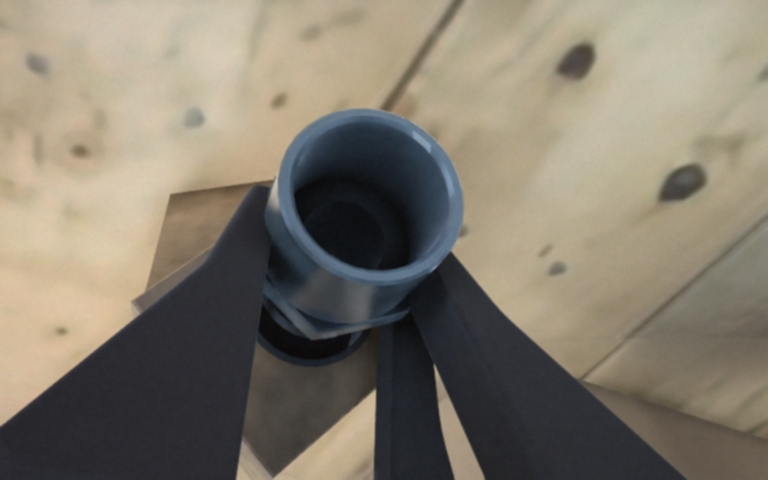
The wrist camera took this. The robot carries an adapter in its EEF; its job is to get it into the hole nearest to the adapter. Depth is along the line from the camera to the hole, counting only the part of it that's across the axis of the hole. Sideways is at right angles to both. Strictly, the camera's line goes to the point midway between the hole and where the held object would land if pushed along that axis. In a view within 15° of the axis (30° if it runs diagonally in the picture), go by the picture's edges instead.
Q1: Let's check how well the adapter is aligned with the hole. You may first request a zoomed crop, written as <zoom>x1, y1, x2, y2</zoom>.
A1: <zoom>210, 160, 480, 430</zoom>
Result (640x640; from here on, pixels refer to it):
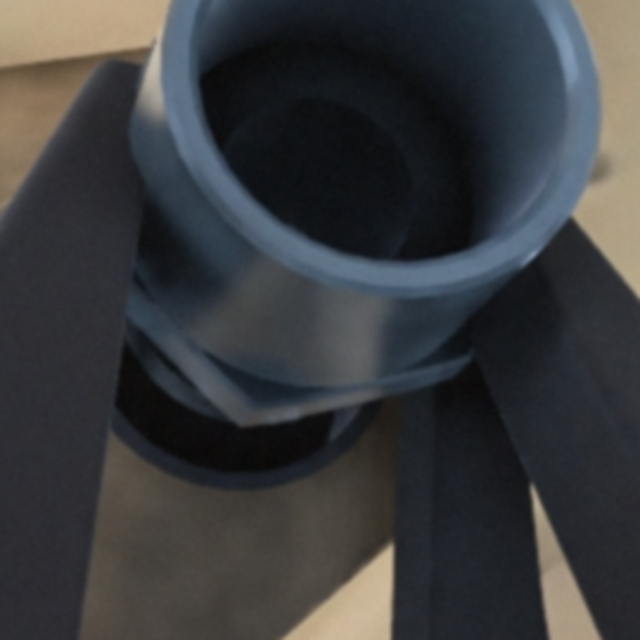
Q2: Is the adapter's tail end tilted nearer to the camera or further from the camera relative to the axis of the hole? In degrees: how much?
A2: 1° nearer
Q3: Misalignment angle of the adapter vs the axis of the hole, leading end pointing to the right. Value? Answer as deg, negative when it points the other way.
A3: -1
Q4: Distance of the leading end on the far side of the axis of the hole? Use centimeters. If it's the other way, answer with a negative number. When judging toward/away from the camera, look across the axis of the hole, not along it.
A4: 0.2
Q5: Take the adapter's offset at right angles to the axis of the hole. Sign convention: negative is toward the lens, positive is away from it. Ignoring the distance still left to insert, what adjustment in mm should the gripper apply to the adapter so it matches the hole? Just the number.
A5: -2
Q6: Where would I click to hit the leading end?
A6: [250, 294]
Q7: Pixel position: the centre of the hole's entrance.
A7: [237, 329]
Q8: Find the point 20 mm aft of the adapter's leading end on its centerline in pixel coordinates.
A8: [306, 207]
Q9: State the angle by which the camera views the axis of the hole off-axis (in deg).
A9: 20
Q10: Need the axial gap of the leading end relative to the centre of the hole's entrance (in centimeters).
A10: 0.3
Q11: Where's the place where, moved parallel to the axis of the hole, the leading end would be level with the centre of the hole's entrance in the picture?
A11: [243, 306]
